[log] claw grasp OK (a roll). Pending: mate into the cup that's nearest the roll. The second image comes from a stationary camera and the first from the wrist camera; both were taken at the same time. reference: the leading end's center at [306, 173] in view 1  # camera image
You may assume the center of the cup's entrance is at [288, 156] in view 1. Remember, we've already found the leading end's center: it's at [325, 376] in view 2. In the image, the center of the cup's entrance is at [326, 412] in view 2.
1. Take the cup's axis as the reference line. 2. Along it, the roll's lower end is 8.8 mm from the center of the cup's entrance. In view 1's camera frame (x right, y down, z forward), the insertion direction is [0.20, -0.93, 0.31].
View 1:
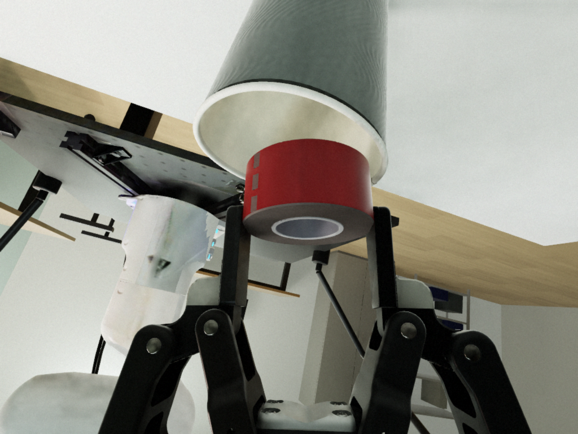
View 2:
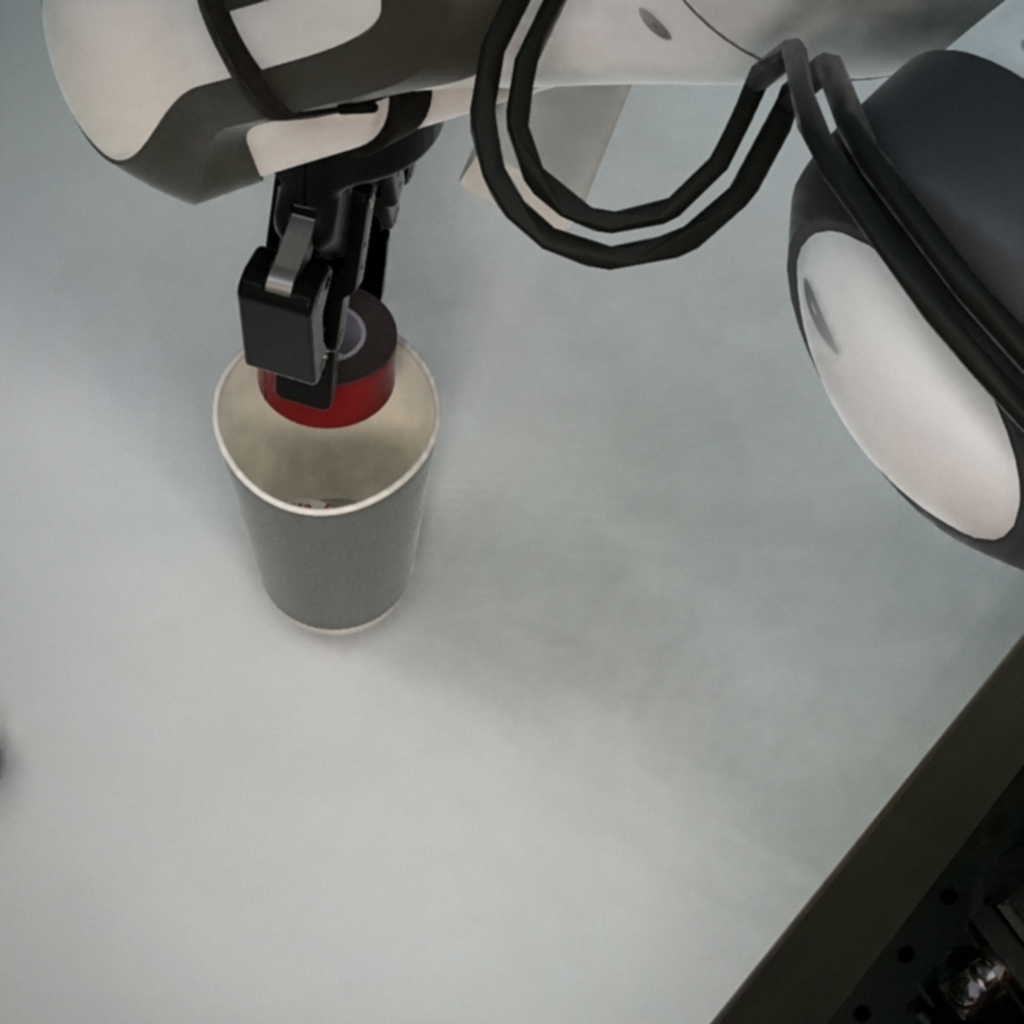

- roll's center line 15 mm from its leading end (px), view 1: [306, 205]
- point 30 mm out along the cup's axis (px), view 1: [273, 217]
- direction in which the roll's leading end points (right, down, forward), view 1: [0.02, -0.94, 0.34]
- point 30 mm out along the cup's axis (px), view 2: [324, 373]
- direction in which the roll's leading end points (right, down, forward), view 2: [-0.06, 0.62, 0.78]
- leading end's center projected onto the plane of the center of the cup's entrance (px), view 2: [326, 388]
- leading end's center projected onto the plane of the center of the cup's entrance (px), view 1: [310, 156]
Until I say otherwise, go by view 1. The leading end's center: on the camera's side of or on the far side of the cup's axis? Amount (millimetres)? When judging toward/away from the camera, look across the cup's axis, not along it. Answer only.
5.0 mm to the camera's side
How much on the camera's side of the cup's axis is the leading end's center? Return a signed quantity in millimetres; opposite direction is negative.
+5.0
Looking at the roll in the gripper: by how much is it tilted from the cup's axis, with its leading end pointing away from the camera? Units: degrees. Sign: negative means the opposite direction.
+3
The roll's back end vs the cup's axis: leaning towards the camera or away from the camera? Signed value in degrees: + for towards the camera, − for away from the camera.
+3
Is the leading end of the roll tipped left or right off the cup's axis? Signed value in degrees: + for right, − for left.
-11
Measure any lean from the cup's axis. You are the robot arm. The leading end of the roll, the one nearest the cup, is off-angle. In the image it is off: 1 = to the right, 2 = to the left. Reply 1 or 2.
2
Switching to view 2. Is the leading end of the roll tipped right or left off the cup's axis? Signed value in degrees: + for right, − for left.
-3
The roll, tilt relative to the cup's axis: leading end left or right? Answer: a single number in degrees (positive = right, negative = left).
-3
